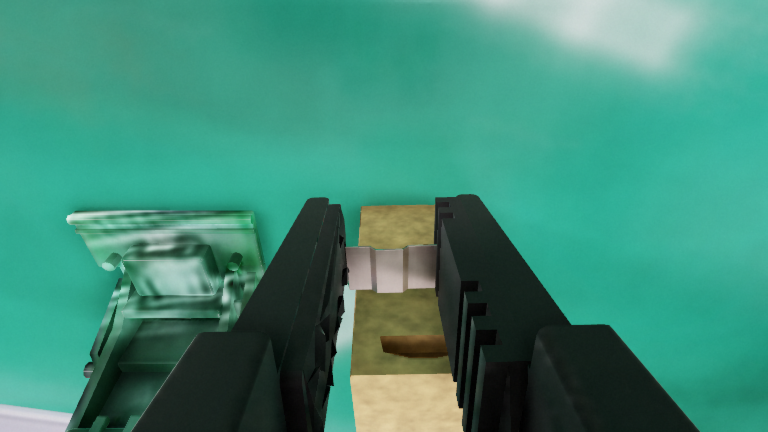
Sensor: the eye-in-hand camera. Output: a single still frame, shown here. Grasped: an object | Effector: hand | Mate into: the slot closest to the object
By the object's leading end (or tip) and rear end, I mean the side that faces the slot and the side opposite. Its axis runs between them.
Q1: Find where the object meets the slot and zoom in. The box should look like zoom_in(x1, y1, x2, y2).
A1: zoom_in(220, 122, 530, 432)
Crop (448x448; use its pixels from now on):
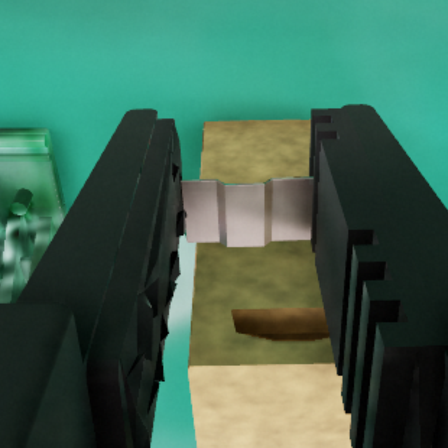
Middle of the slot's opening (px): x=299, y=324
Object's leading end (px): x=251, y=237
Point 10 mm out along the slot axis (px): x=302, y=278
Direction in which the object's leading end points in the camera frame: [0.02, 0.81, 0.59]
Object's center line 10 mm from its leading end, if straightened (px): x=251, y=177
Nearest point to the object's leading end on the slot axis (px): x=305, y=238
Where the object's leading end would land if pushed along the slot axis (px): x=251, y=323
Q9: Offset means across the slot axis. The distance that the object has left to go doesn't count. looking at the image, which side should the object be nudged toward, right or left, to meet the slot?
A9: right
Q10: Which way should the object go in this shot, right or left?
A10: It should go right.
